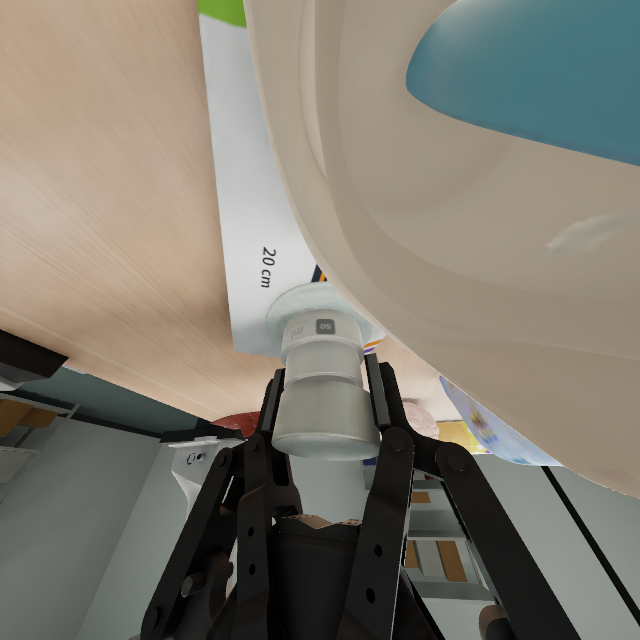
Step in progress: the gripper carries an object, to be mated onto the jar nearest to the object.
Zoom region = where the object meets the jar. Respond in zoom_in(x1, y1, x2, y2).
zoom_in(240, 320, 380, 460)
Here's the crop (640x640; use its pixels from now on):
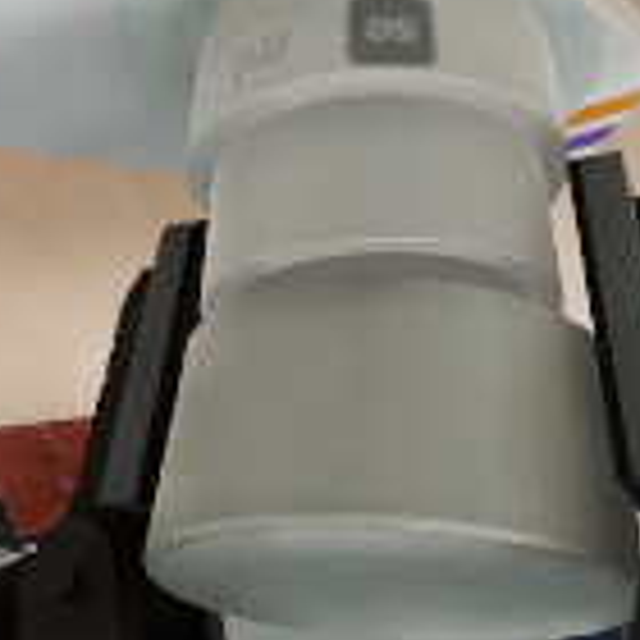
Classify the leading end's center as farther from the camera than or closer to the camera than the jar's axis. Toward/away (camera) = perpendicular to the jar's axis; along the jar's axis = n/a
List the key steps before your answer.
Leading end at (399, 378), jar at (382, 321)
Gap along the axis ≈ 4.1 mm
Pushed straight on, it lands at (397, 345)
Its miss has a component of 23.8 px farther from the camera
Scale that way ≈ 2.92 px/mm
Offset = 23.8 / 2.92 = 8.2 mm
=> Farther
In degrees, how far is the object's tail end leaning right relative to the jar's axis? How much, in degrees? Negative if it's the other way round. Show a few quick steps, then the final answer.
Leading end at (399, 378)
20 mm back along its center line: (392, 563)
If it were straight, that would be at (407, 566)
The difference has a component of 14.4 px left
At about 9.1 px/mm, that's 14.4 / 9.1 = 1.6 mm
Its tail end leans asin(1.6 / 20) = 5° that way, so its leading end points right
=> -5
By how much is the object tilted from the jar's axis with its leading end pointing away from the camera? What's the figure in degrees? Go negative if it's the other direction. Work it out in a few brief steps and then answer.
If it were straight, the object would be seen about 73° from end-on
It's seen about 68° from end-on
Its tail end leans 73 - 68 = 5° closer to the camera, so its leading end points farther from the camera
=> 5
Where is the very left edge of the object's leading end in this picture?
(190, 368)
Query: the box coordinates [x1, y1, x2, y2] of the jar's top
[199, 241, 567, 379]
